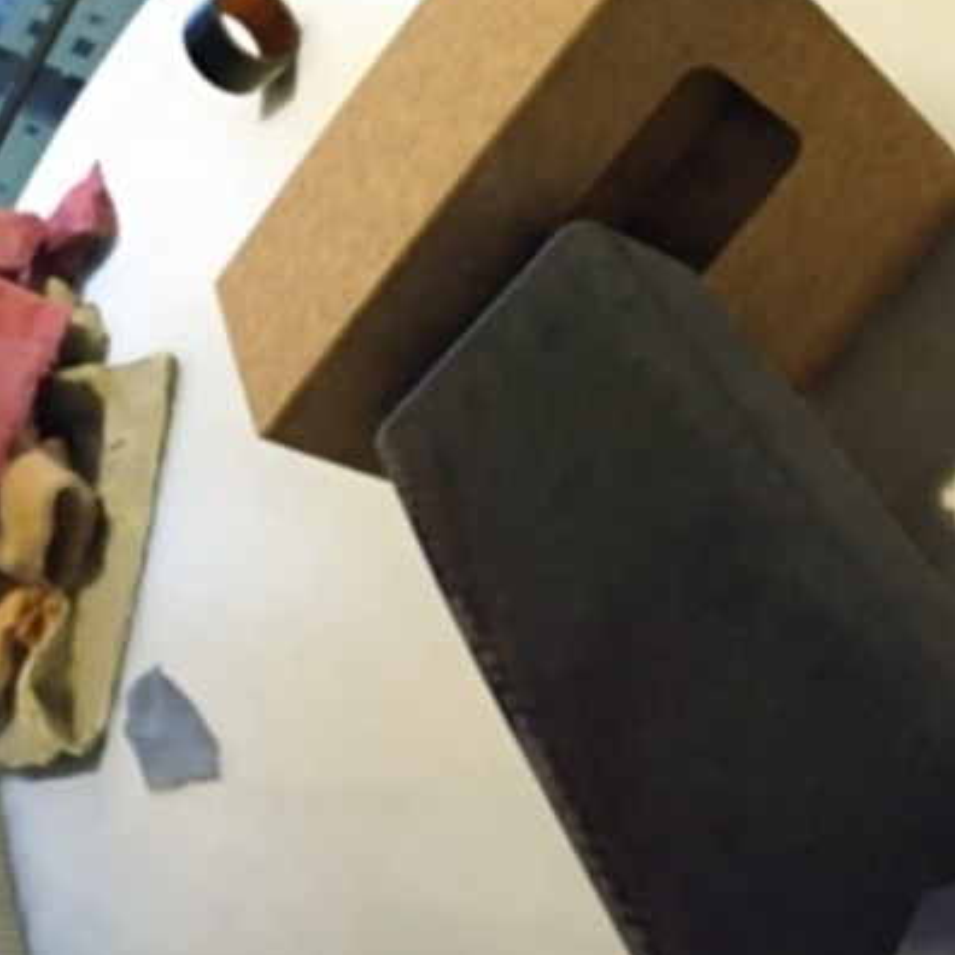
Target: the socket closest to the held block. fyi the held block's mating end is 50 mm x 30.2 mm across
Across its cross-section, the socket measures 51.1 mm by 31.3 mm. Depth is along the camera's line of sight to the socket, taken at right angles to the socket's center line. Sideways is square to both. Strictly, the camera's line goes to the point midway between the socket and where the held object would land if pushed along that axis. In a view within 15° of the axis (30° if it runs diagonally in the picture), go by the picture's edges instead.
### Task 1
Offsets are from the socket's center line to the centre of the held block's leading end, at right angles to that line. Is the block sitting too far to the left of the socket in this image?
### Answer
Yes
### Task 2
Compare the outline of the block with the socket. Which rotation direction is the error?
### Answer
Counterclockwise
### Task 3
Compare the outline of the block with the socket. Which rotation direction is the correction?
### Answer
Clockwise
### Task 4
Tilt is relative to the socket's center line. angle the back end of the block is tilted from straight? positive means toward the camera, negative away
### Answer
-7°
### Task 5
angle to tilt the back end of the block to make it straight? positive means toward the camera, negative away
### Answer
+7°
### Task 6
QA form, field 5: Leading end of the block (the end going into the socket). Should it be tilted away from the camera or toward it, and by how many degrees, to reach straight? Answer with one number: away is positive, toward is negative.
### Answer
7°
